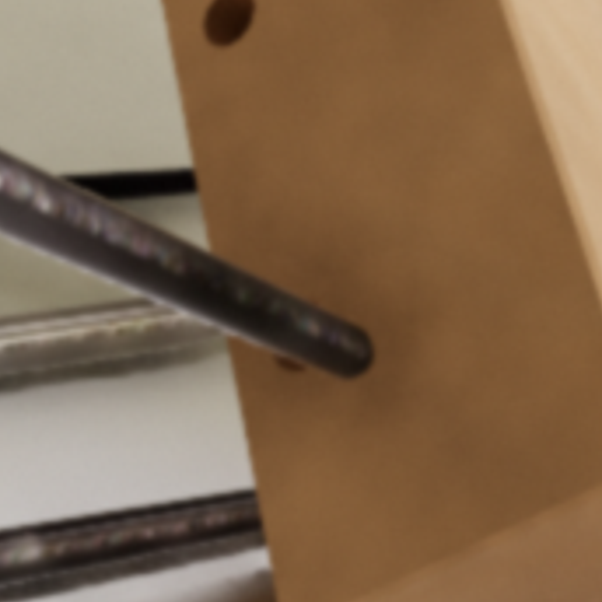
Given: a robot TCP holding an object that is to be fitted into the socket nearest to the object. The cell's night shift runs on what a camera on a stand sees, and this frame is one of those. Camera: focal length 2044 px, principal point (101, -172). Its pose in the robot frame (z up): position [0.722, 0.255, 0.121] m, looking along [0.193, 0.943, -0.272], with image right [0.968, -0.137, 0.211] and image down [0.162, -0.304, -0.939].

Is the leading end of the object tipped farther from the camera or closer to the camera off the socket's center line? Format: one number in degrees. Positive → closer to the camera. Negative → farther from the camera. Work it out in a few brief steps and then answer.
If it were straight, the object would be seen about 40° from end-on
It's seen about 39° from end-on
Its back end leans 40 - 39 = 1° closer to the camera, so its leading end points farther from the camera
=> -1

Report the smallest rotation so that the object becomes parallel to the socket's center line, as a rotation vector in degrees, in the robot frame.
[0, 0, -1]

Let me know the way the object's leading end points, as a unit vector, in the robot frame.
[0.83, 0.36, -0.43]

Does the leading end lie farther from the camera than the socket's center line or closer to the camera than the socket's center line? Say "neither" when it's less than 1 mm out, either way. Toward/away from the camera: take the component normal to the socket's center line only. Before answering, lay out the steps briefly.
Leading end at (361, 358), socket at (299, 335)
Gap along the axis ≈ 1.0 mm
Pushed straight in, it lands at (370, 362)
Its miss has a component of 76.6 px closer to the camera
Scale that way ≈ 11.31 px/mm
Offset = 76.6 / 11.31 = 6.8 mm
=> Closer
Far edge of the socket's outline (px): (273, 323)
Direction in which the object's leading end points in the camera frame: [0.66, 0.43, 0.62]
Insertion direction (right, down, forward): [0.67, 0.43, 0.60]
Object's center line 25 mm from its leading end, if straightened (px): (111, 243)
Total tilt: 1 degree
